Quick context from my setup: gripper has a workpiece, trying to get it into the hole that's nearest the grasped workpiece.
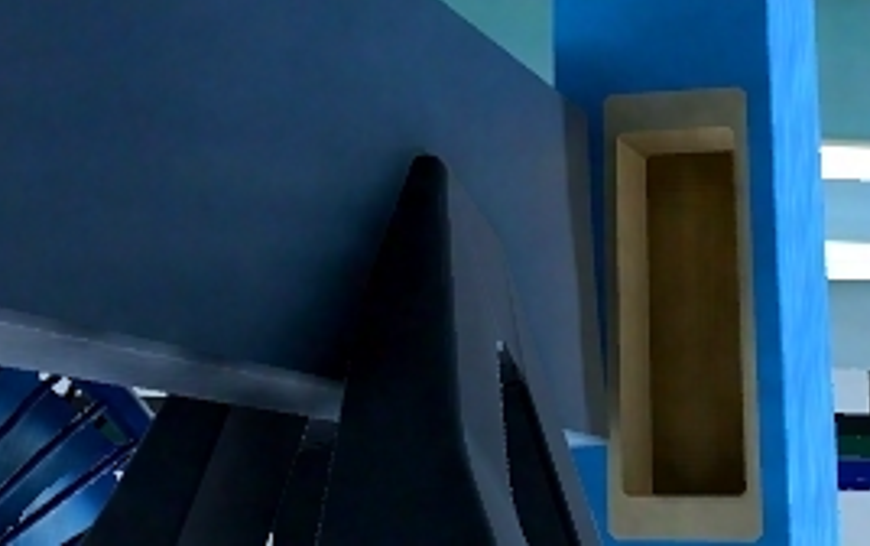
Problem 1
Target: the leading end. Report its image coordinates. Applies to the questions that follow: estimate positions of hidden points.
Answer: [552, 277]
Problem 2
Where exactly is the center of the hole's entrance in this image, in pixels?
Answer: [678, 307]
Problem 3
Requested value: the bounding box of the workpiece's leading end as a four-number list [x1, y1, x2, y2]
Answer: [497, 110, 611, 452]
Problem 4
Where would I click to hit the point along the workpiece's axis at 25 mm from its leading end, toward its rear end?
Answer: [470, 238]
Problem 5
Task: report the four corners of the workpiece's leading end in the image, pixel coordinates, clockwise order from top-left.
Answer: [497, 122], [588, 110], [611, 444], [514, 452]
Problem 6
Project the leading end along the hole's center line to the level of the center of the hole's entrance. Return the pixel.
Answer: [555, 278]
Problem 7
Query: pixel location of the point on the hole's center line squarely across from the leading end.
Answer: [676, 306]
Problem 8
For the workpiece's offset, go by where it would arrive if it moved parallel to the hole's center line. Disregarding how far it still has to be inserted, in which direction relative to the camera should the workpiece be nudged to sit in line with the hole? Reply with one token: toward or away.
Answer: toward
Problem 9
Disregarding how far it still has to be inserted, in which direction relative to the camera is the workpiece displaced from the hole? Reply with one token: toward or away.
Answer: away
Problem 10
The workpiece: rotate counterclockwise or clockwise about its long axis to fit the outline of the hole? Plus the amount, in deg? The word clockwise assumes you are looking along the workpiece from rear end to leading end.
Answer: 4° clockwise
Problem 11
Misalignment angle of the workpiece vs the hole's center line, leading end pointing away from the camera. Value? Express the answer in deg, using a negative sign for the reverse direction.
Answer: -1
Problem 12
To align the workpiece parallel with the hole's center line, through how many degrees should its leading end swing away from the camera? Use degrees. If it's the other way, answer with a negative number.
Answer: +1
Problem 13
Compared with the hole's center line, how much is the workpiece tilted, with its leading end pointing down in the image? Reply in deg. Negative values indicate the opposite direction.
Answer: +1
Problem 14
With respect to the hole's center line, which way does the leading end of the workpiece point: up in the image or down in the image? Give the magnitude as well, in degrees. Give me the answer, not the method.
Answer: 1° down
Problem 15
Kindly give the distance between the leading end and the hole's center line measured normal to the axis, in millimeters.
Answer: 13
